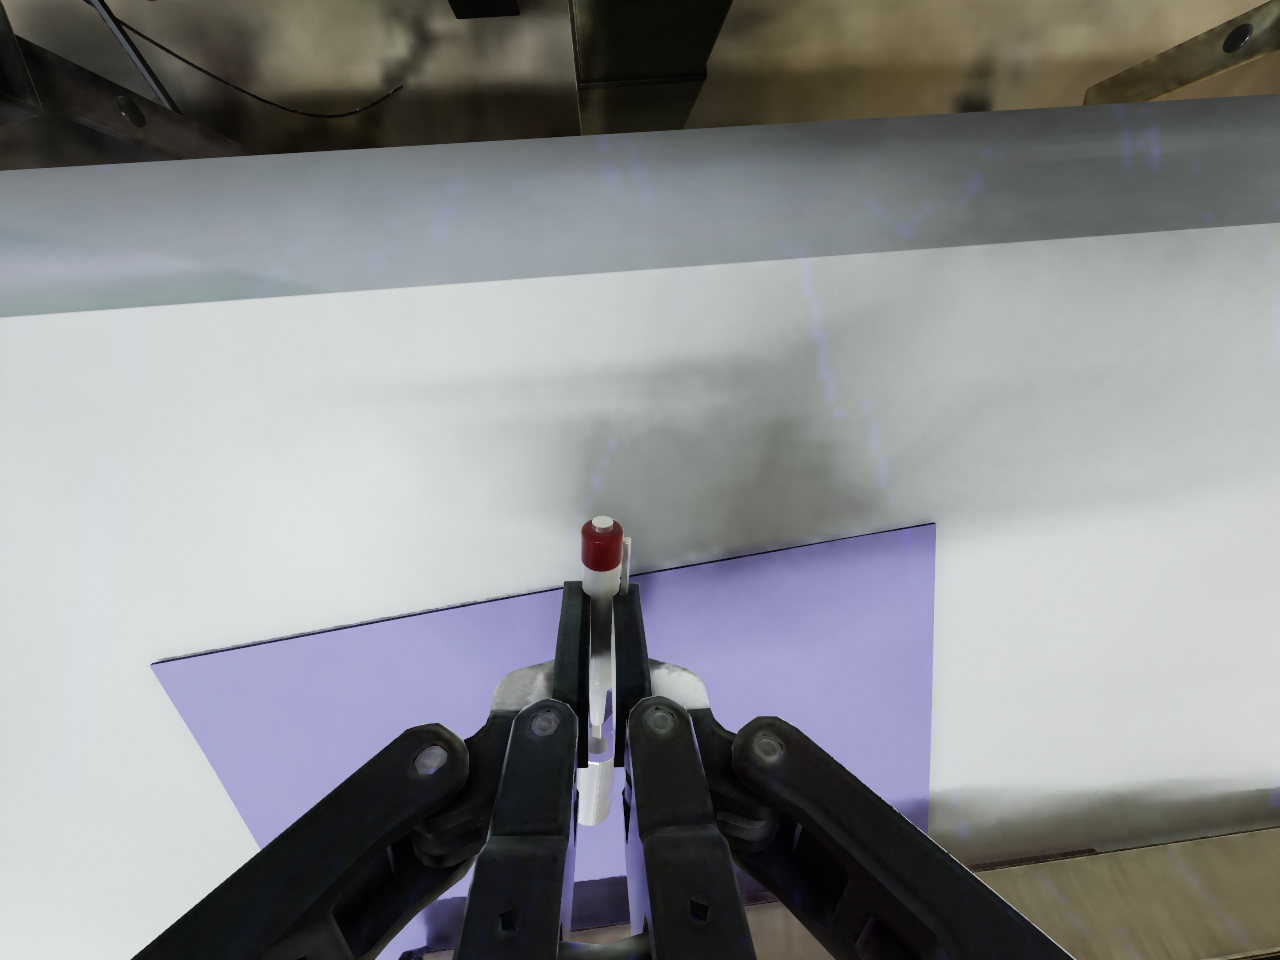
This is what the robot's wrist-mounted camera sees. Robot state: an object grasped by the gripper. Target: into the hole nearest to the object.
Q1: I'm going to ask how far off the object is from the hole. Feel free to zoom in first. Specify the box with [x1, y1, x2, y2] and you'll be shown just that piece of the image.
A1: [480, 650, 690, 860]
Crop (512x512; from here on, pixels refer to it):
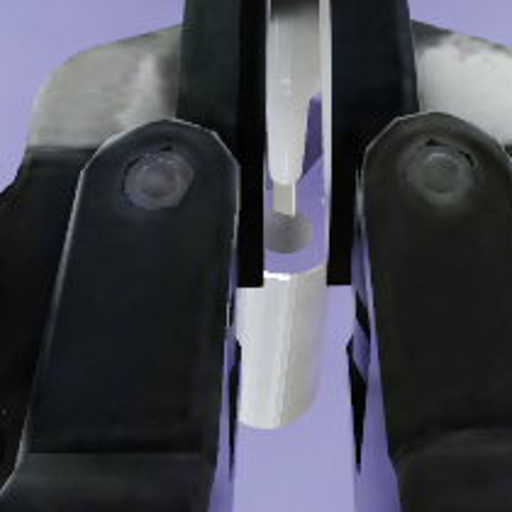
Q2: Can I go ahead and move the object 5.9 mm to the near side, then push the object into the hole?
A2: Not yet. That move goes the wrong way. Swing the object's tail end 3° right and 11° to the far side, pivoting on its leading end. Shift the object 5.9 mm to the far side. Then push it straight in.
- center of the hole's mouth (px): (284, 230)
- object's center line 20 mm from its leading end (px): (287, 104)
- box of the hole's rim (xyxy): [255, 207, 312, 253]
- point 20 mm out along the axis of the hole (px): (297, 108)
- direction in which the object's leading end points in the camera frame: [-0.06, 0.88, 0.48]
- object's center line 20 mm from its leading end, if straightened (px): (299, 81)
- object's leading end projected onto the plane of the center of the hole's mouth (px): (278, 266)
